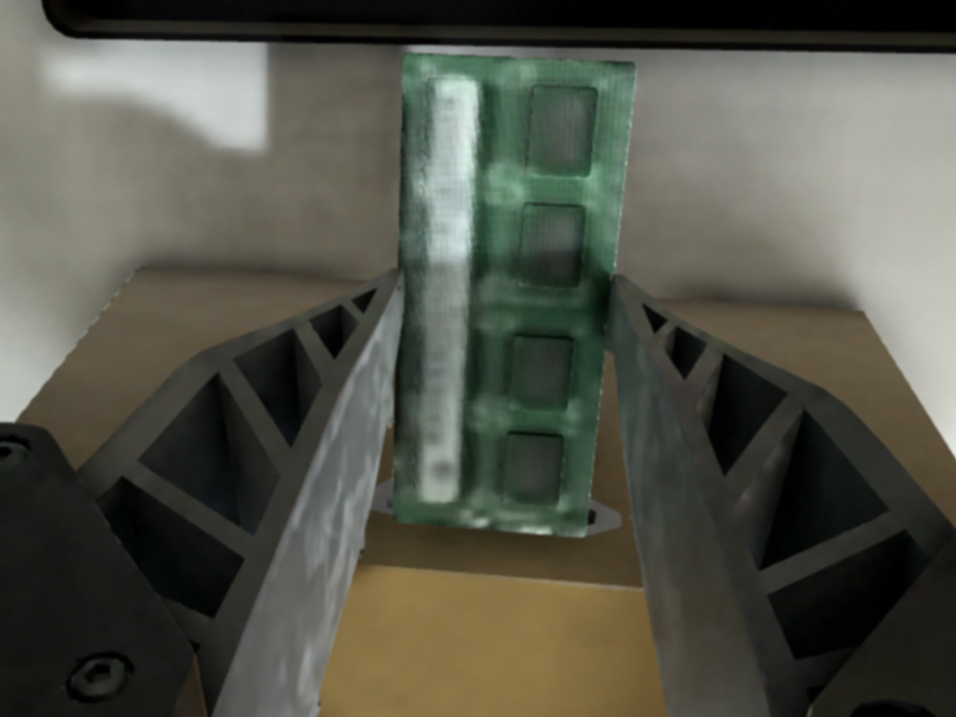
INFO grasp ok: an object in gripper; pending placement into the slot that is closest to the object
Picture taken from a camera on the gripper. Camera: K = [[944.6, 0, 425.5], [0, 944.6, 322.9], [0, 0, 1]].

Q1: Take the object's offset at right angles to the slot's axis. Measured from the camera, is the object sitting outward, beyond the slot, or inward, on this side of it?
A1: Inward

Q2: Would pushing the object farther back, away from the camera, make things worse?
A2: No

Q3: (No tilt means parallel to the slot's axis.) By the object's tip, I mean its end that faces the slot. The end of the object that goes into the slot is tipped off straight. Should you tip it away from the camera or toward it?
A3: away

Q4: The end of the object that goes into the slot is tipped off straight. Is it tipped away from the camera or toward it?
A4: toward

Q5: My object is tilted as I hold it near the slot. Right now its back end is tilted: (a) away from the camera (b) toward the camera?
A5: a
